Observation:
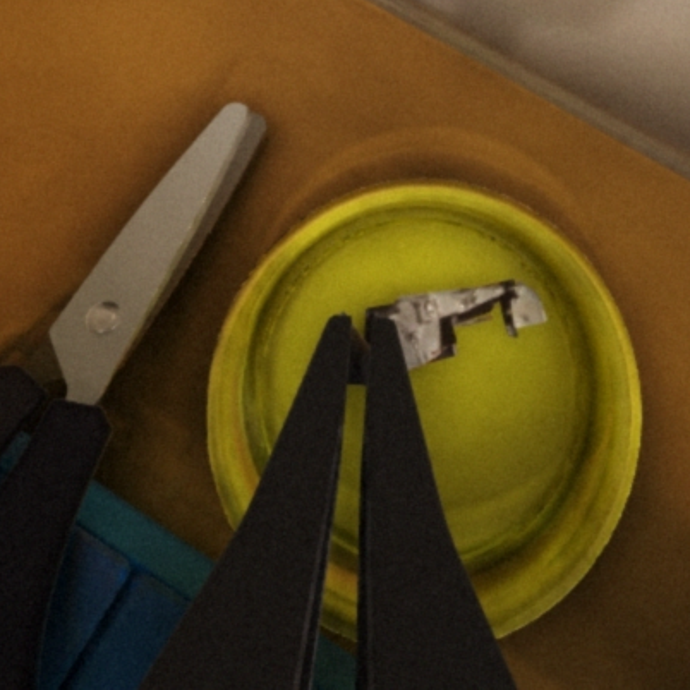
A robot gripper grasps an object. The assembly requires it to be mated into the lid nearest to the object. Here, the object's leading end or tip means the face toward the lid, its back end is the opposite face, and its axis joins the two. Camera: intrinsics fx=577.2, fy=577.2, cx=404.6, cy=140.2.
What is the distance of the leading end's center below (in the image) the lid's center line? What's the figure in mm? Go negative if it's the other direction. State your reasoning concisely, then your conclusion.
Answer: Leading end at [350, 339], lid at [429, 392]
Gap along the axis ≈ 1.0 mm
Pushed straight in, it lands at [350, 339]
Its miss has a component of 53.5 px up in the image
Scale that way ≈ 6.29 px/mm
Offset = 53.5 / 6.29 = 8.5 mm
Answer: -8.5
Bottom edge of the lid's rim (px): [431, 639]
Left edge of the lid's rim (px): [217, 394]
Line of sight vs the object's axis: 3°
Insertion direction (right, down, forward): [-0.07, 0.26, 0.96]
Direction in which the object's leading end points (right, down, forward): [-0.07, 0.27, 0.96]
